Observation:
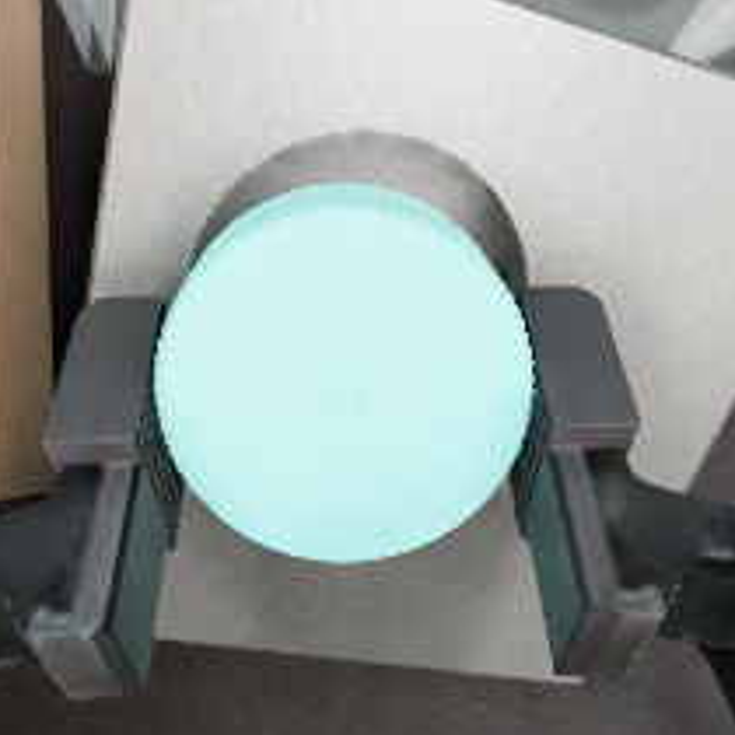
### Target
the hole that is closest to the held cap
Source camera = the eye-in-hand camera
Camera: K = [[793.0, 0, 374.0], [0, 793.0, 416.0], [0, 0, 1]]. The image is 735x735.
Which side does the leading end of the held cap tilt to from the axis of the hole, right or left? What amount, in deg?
right, 3°
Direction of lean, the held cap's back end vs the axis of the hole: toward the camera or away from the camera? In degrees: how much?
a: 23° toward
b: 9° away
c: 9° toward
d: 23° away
c
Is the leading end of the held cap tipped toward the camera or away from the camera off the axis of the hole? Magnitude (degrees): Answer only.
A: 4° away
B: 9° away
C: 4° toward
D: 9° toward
B
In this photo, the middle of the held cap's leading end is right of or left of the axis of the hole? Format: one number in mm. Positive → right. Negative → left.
-3.2
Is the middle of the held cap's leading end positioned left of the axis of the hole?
yes
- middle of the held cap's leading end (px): (344, 359)
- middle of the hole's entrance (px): (361, 310)
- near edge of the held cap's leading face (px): (297, 189)
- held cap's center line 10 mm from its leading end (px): (346, 390)
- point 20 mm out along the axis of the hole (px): (385, 387)
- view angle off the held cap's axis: 17°
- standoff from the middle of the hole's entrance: 12.3 mm
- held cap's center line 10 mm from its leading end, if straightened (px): (355, 404)
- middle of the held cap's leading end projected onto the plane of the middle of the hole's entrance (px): (334, 315)
